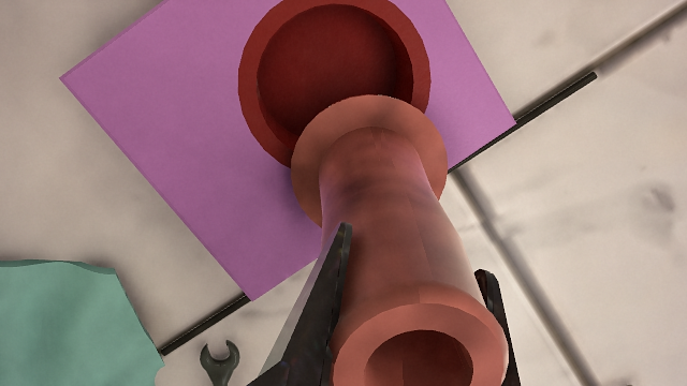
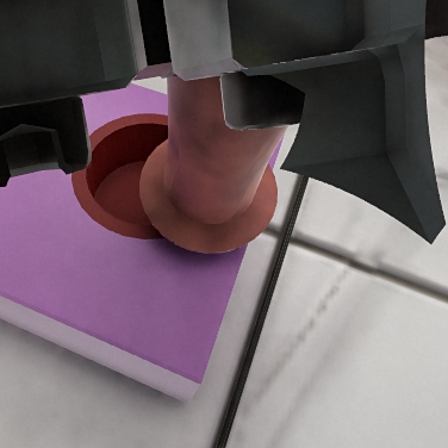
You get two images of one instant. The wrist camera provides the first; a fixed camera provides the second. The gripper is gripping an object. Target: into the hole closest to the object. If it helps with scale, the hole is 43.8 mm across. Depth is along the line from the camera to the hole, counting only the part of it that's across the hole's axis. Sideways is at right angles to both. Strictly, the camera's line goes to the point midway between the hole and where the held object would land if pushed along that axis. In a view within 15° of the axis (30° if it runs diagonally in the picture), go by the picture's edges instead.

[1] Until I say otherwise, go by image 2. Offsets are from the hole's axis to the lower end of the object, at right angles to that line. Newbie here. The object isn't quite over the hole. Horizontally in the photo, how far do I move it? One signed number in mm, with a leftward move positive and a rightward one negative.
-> +20.1 mm

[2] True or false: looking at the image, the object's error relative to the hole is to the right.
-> True

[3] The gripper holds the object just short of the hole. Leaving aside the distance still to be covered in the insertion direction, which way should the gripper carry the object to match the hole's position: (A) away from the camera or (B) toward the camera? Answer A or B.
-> A

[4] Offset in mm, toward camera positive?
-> 11.2 mm

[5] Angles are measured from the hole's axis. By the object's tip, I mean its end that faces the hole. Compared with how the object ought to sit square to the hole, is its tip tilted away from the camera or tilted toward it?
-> Away from the camera
